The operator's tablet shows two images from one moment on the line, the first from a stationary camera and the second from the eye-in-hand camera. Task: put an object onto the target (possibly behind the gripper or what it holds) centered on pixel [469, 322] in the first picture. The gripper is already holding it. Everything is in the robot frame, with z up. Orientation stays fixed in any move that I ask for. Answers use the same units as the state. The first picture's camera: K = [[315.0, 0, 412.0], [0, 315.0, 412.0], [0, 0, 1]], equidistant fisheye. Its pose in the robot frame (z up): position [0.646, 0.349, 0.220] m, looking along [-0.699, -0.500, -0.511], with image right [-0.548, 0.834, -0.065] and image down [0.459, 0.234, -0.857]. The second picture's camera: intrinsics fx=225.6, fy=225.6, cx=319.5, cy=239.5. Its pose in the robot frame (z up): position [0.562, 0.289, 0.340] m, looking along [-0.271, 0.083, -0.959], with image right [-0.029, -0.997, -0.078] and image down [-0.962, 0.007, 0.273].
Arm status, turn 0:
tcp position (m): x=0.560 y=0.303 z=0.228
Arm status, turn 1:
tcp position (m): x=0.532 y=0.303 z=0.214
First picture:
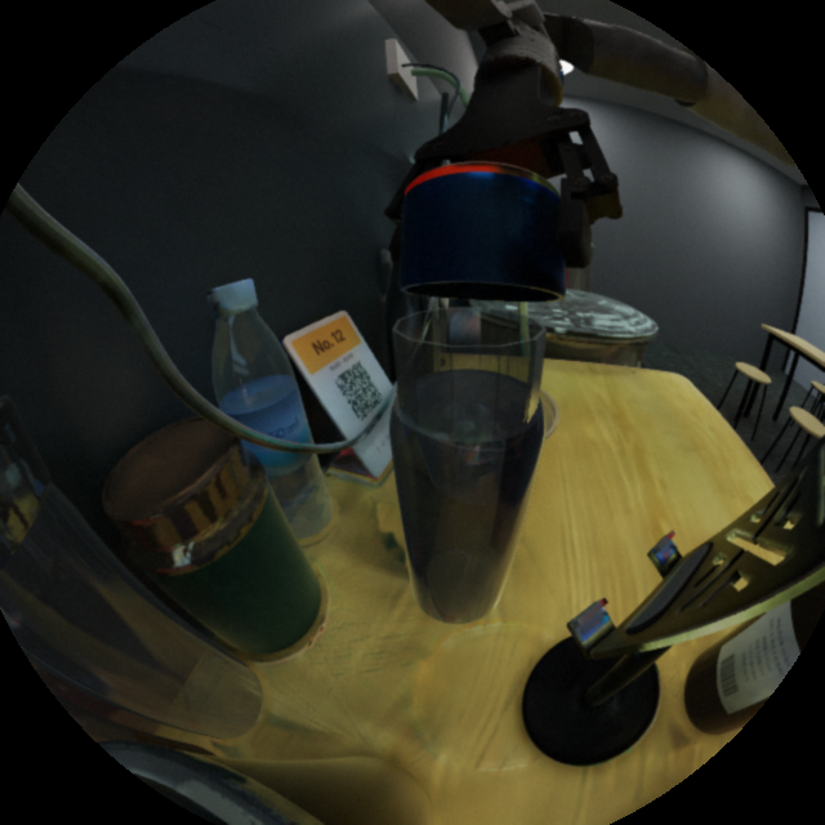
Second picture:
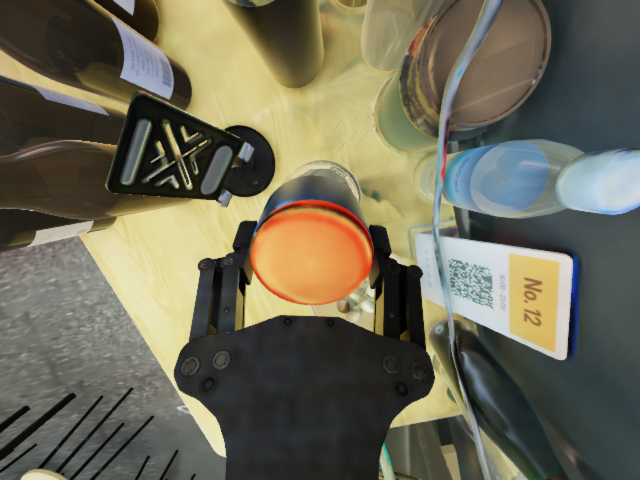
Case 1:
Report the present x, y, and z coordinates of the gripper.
x=0.532 y=0.303 z=0.214
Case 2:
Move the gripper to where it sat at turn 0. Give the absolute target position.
x=0.560 y=0.303 z=0.228
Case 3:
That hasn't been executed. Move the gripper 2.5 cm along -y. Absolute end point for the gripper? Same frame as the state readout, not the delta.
x=0.532 y=0.278 z=0.214
